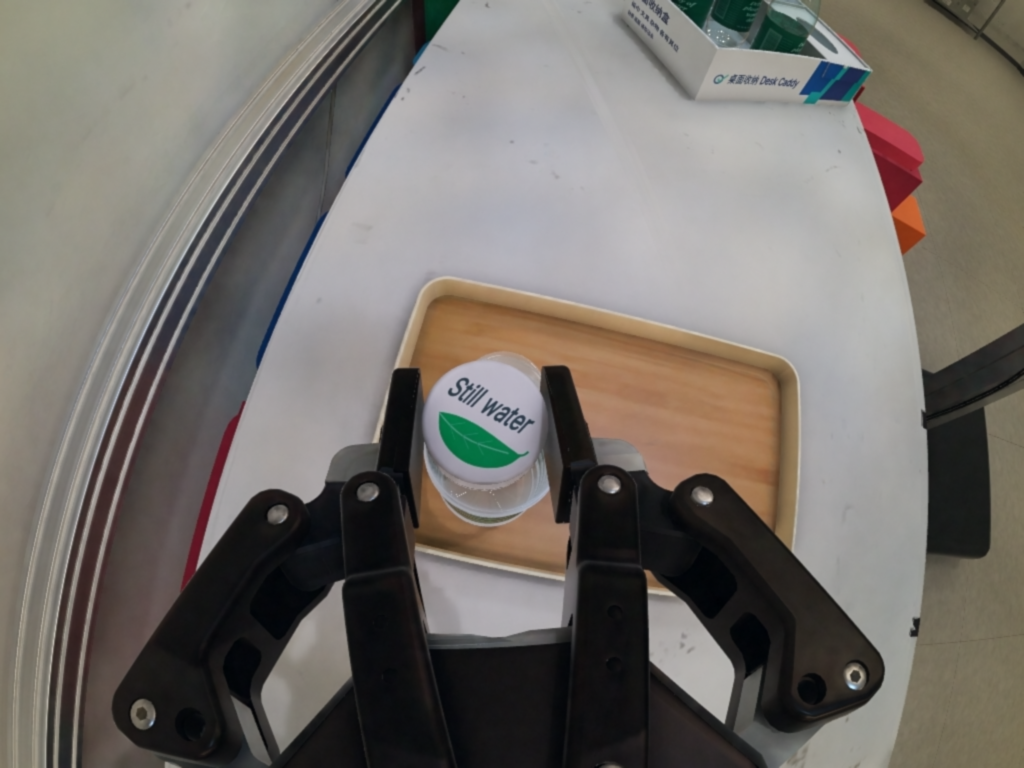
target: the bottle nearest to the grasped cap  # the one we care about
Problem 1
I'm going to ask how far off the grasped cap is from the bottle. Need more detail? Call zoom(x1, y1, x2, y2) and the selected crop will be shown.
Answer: zoom(330, 300, 650, 620)
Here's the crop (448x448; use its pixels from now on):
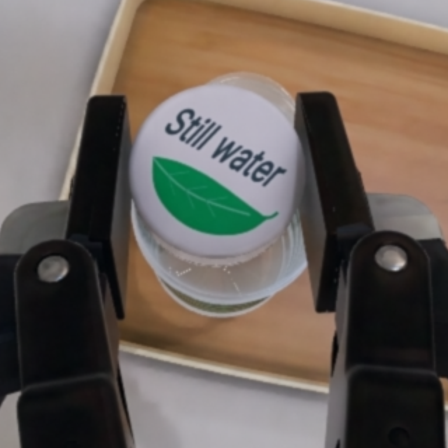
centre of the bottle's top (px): [243, 126]
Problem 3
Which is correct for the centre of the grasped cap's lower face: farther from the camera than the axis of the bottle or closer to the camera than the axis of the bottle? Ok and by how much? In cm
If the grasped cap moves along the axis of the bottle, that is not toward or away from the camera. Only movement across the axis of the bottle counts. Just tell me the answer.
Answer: 1.5 cm closer
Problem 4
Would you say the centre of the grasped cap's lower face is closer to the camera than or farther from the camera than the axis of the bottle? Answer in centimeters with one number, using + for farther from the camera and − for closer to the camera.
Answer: -1.5
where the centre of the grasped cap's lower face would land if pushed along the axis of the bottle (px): [215, 190]
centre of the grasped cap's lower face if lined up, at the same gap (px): [245, 117]
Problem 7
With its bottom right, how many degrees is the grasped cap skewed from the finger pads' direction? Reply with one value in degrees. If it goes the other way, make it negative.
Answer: 0
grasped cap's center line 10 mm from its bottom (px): [216, 174]
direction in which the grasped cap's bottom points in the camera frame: [-0.07, 0.27, 0.96]
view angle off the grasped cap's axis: 10°
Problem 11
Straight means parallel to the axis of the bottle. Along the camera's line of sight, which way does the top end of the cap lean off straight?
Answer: Toward the camera
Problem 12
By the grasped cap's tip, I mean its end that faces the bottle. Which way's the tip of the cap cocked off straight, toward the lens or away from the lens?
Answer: Away
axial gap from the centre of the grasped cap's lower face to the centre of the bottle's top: 0.6 cm
